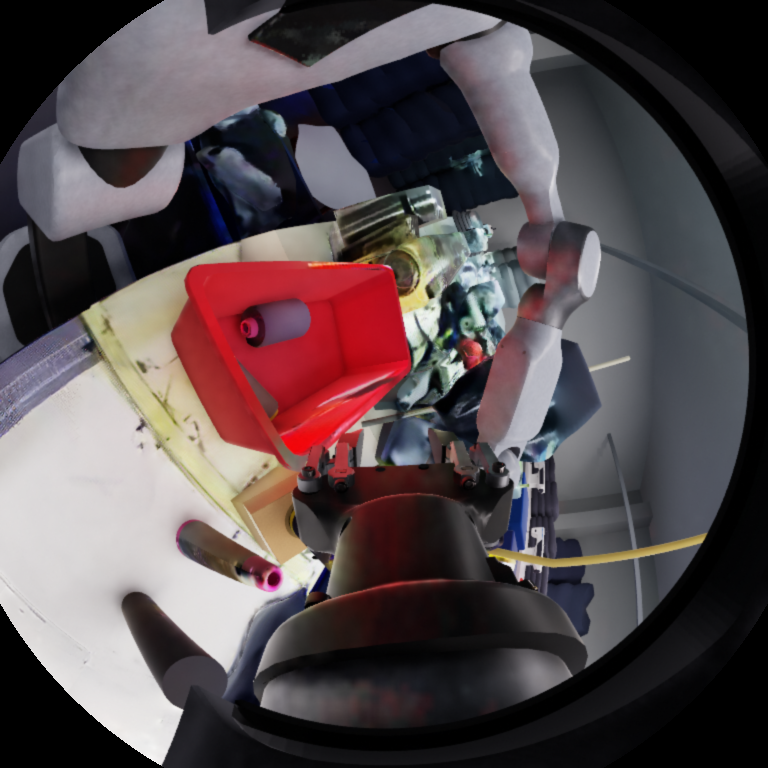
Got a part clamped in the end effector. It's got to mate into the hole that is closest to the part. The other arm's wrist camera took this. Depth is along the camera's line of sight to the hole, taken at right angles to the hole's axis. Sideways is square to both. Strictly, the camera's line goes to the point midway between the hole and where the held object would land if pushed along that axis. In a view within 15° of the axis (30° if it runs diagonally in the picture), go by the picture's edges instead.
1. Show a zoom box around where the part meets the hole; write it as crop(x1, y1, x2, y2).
crop(250, 480, 350, 580)
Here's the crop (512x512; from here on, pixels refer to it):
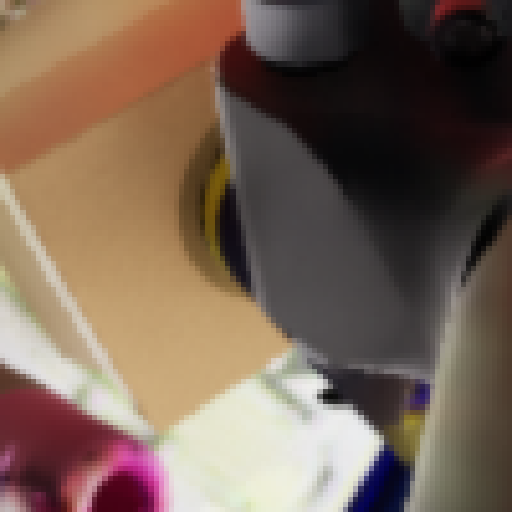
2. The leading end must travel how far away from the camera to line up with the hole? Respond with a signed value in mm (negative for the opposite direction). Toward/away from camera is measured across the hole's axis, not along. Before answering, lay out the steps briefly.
Leading end at (302, 204), hole at (291, 192)
Gap along the axis ≈ 7.0 mm
Pushed straight in, it lands at (289, 193)
Its miss has a component of 0.7 px nearer to the camera
Scale that way ≈ 2.98 px/mm
Offset = 0.7 / 2.98 = 0.2 mm
Final answer: 0.2
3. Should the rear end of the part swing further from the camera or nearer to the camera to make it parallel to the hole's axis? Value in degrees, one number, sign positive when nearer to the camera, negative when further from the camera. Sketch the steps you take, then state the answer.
If it were straight, the part would be seen about 40° from end-on
It's seen about 30° from end-on
Its rear end leans 40 - 30 = 10° nearer to the camera, so its leading end points further from the camera
Final answer: -10
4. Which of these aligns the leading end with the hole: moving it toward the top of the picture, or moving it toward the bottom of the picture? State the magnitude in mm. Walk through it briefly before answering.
Leading end at (302, 204), hole at (291, 192)
Gap along the axis ≈ 7.0 mm
Pushed straight in, it lands at (289, 193)
Its miss has a component of 2.7 px toward the bottom of the picture
Scale that way ≈ 3.71 px/mm
Offset = 2.7 / 3.71 = 0.7 mm
Final answer: Up, 0.7 mm
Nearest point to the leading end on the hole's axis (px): (305, 203)
